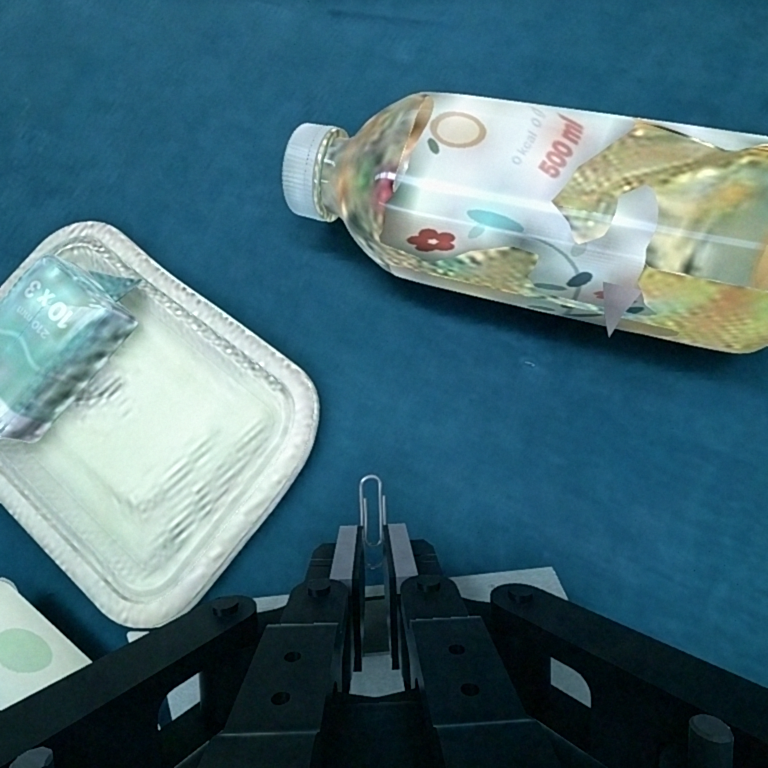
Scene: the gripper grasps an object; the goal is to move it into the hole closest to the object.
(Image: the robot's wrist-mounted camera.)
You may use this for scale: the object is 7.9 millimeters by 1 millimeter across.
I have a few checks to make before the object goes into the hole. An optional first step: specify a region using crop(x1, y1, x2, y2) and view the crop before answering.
crop(280, 480, 460, 660)
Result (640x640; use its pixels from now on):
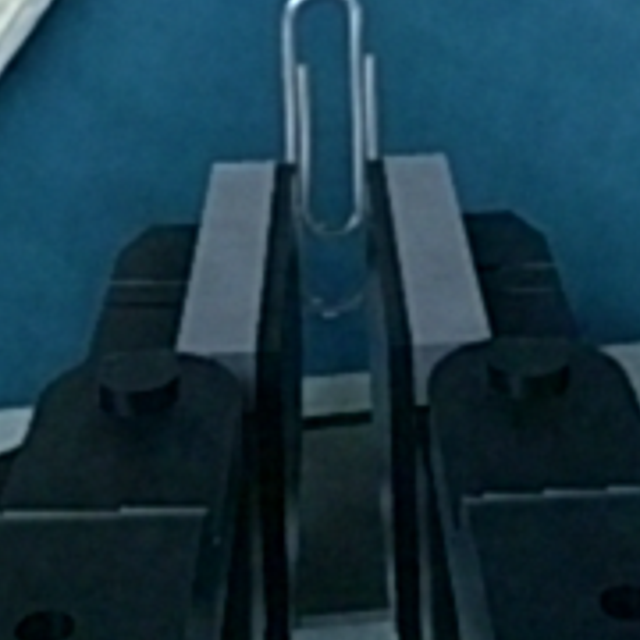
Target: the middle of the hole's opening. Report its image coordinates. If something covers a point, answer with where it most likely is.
(328, 421)
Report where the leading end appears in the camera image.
(337, 313)
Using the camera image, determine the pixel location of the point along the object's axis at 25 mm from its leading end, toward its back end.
(328, 23)
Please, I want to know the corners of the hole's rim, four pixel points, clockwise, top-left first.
(278, 419), (382, 408), (379, 423), (274, 433)
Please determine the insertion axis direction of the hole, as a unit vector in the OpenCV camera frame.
[0.16, 0.98, 0.09]
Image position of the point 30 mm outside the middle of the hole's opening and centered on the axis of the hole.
(271, 90)
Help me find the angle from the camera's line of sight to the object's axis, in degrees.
65°
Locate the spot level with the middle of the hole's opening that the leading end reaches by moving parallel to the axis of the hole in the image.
(360, 443)
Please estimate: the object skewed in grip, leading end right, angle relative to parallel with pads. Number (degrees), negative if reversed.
0
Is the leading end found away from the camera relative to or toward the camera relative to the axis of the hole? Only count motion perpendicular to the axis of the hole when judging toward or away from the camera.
Toward
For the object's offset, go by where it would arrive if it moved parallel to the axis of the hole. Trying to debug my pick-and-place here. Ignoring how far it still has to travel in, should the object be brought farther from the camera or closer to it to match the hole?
Farther
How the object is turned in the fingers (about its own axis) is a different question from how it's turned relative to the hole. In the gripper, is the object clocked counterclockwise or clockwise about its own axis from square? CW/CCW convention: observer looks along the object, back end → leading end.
Counterclockwise
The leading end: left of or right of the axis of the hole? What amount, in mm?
Right, 2.4 mm
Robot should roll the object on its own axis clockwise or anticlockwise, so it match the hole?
clockwise
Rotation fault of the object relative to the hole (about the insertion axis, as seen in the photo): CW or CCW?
CCW
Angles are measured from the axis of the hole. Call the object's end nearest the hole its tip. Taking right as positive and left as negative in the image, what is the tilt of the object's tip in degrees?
-8°
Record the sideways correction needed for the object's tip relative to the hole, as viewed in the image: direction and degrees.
Right, 8°
